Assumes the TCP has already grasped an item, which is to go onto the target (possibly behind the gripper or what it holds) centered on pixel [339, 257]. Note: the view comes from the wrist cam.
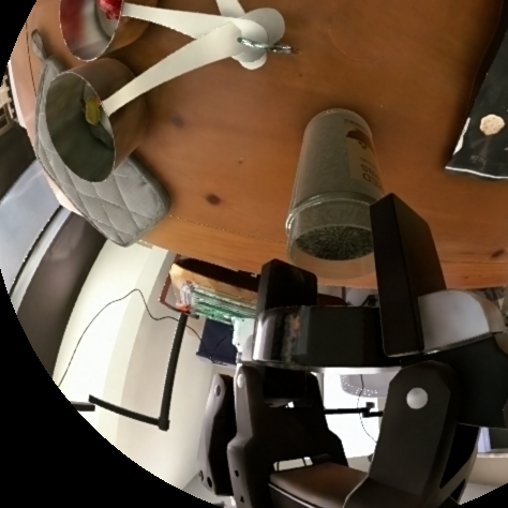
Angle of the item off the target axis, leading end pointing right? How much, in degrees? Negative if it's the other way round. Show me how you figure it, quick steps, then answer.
Leading end at [340, 328]
10 mm back along its center line: [339, 363]
If it were straight, that would be at [341, 363]
The difference has a component of 1.7 px left
At about 3.93 px/mm, that's 1.7 / 3.93 = 0.4 mm
Its back end leans asin(0.4 / 10) = 2° that way, so its leading end points right
So: 2
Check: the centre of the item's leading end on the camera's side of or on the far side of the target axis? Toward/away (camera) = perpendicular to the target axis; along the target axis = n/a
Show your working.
Leading end at [340, 328], target at [339, 257]
Gap along the axis ≈ 30.9 mm
Pushed straight on, it lands at [339, 240]
Its miss has a component of 16.9 px towards the camera
Scale that way ≈ 1.54 px/mm
Offset = 16.9 / 1.54 = 11.0 mm
So: camera's side
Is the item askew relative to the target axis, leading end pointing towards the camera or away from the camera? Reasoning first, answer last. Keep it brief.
If it were straight, the item would be seen about 75° from end-on
It's seen about 78° from end-on
Its back end leans 78 - 75 = 3° away from the camera, so its leading end points towards the camera
So: towards
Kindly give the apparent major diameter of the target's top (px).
106 px
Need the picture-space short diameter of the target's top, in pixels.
56 px
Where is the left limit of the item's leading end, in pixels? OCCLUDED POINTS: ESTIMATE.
[261, 322]
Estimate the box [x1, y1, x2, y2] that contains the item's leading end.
[257, 304, 423, 341]
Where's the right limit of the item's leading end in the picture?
[420, 325]
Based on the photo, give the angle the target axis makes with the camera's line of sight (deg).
58°
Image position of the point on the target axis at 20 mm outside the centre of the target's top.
[340, 306]
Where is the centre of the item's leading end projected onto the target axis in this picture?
[340, 337]
